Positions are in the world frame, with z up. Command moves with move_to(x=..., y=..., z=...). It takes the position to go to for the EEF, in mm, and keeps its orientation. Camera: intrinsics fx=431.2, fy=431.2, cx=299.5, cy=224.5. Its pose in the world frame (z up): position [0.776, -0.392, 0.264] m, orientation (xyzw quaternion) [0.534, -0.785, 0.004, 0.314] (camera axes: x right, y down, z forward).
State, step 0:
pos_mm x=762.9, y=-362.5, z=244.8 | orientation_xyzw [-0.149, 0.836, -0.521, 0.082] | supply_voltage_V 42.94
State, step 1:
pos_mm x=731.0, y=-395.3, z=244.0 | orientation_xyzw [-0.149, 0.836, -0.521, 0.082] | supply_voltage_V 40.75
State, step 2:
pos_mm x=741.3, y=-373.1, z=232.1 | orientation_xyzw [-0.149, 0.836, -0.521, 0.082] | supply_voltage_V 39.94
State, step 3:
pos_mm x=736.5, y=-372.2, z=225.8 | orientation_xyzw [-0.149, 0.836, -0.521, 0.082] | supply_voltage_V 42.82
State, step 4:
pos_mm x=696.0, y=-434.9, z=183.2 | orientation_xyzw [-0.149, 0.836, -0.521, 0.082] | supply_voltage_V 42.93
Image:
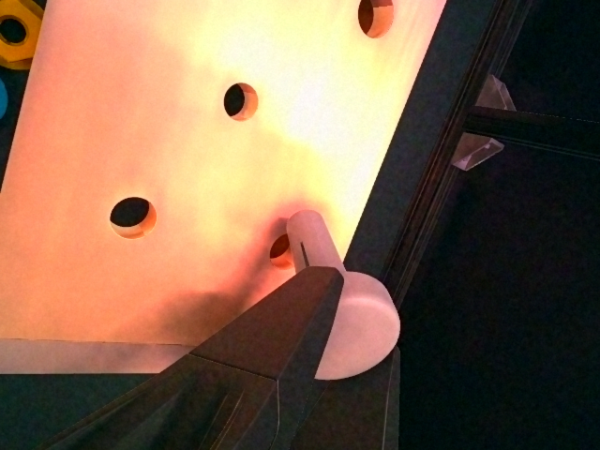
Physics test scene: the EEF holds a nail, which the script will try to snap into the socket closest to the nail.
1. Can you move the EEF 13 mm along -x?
move_to(x=683.0, y=-434.9, z=183.2)
